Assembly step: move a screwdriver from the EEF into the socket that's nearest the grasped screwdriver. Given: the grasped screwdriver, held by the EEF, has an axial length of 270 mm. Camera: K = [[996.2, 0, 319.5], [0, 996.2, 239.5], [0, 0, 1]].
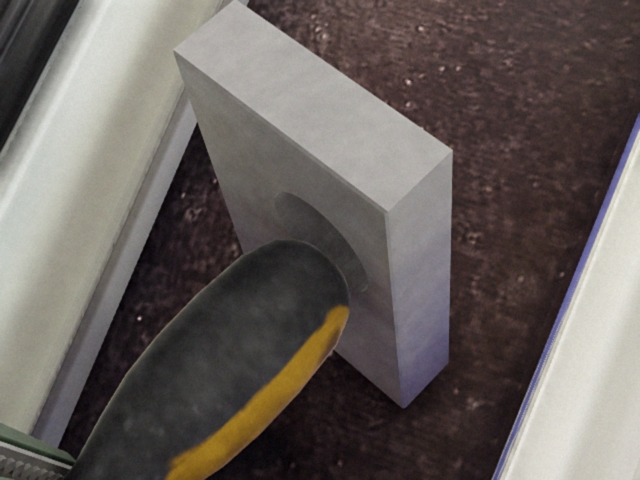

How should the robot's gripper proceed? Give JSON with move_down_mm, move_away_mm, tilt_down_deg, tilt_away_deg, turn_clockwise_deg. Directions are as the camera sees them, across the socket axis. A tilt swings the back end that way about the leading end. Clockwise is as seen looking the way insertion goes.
{"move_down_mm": -4.1, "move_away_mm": -3.5, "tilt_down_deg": -3, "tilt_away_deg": -1, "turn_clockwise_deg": 0}

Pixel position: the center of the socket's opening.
(320,242)

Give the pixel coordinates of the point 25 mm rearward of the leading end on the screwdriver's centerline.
(254,337)

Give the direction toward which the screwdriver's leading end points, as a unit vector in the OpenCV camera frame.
[0.66, -0.69, 0.28]

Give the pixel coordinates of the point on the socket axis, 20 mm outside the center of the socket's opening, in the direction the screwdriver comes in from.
(258,300)

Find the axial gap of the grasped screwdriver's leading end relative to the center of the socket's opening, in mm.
1

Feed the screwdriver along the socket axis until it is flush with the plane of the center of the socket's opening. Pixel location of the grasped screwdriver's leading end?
(329,258)

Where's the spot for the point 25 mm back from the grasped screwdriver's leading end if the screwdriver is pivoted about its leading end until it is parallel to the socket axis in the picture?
(251,333)
